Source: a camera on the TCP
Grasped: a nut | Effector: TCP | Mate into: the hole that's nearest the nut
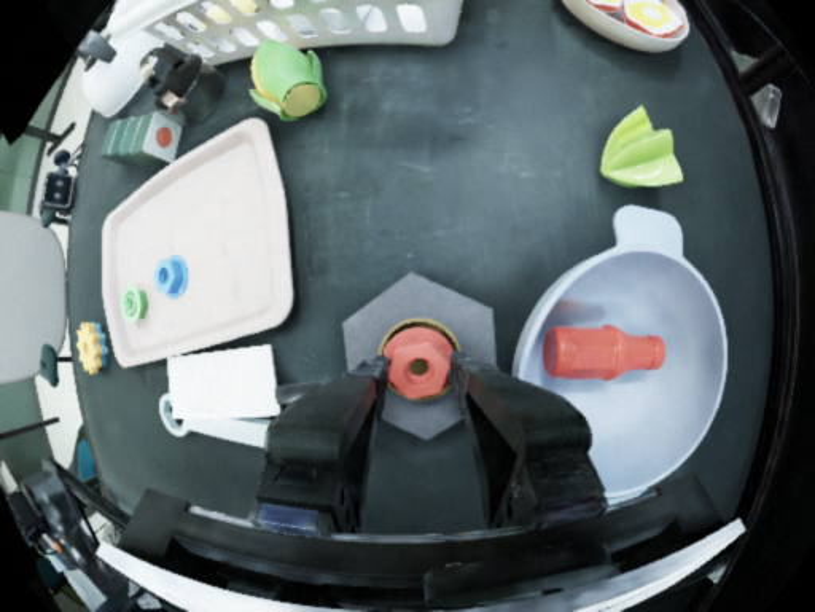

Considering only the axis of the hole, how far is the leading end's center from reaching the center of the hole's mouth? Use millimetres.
Hard to tell when looking along the axis: probably 0 to 11 mm. A side view would settle it.
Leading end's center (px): (418, 362)
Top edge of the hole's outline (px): (419, 321)
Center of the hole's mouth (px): (419, 360)
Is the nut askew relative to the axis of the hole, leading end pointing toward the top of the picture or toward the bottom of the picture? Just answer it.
Up
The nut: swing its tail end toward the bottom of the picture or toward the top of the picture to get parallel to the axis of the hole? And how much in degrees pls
8° up
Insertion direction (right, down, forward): [0.15, -0.03, 0.99]
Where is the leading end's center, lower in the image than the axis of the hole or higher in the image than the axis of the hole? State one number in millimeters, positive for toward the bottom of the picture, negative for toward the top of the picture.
0
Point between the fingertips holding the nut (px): (419, 359)
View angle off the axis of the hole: 13°
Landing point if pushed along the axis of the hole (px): (419, 360)
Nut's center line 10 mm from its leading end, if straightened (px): (416, 367)
